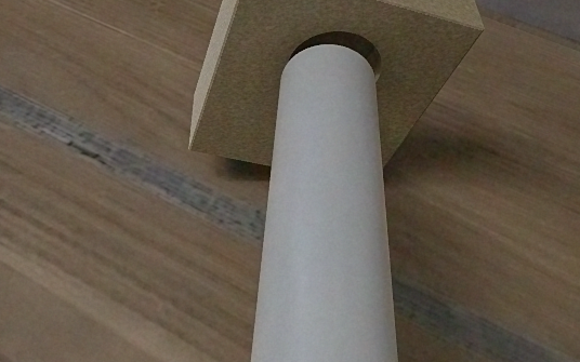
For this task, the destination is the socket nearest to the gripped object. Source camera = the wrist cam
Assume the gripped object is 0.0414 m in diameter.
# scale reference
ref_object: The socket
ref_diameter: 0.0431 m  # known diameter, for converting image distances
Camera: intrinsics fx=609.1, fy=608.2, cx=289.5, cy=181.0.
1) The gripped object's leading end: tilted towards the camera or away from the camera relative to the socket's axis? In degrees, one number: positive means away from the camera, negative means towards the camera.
+8

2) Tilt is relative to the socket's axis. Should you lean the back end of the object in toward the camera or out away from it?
away

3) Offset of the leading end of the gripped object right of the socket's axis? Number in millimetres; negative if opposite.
-3.4

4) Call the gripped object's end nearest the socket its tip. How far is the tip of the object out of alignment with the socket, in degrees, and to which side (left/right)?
3 degrees, right

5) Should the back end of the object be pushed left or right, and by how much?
Right, 3°

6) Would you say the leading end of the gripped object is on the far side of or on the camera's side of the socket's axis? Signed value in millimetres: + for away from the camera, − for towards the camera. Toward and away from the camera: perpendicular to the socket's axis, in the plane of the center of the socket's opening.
-2.8

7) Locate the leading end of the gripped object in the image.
(327, 83)

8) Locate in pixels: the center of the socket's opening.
(334, 69)

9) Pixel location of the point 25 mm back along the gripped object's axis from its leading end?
(327, 118)

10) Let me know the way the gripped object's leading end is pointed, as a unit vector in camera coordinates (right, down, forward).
[0.05, -0.71, 0.71]

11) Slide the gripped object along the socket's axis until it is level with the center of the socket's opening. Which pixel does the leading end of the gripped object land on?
(326, 65)

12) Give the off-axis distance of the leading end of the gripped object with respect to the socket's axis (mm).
4.4

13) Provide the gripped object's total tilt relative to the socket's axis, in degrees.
8
